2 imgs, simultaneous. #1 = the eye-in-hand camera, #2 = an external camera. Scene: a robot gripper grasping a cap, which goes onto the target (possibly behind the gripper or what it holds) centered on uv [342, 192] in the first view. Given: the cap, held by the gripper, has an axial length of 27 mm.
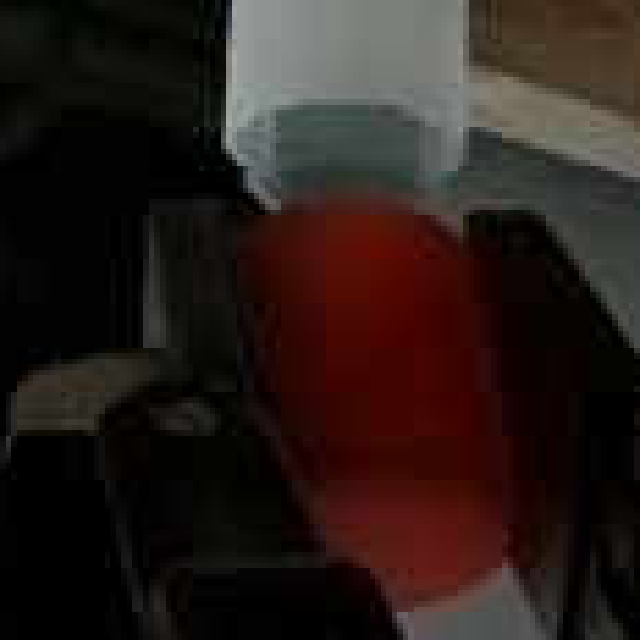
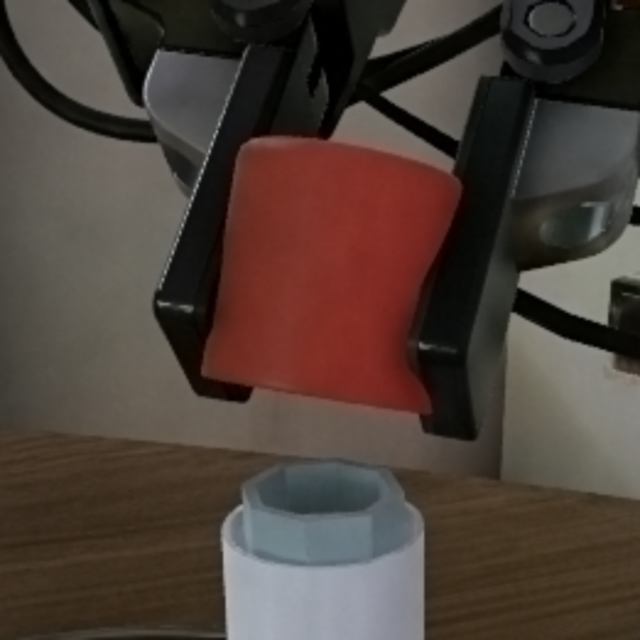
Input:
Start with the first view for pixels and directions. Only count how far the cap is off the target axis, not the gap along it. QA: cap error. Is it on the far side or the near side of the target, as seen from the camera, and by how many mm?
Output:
Near side, 2.4 mm
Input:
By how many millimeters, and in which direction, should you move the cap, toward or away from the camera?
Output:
2.4 mm away from the camera
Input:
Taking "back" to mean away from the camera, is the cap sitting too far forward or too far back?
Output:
too far forward
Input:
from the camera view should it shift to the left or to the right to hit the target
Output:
to the right
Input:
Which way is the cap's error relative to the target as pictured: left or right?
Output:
Left
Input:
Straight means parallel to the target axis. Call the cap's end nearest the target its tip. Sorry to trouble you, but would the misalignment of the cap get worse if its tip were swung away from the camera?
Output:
Yes
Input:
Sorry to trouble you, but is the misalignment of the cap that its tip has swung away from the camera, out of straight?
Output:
Yes
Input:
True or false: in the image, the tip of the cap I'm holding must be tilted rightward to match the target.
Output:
True
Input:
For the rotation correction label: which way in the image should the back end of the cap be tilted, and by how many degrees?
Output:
Left, 8°
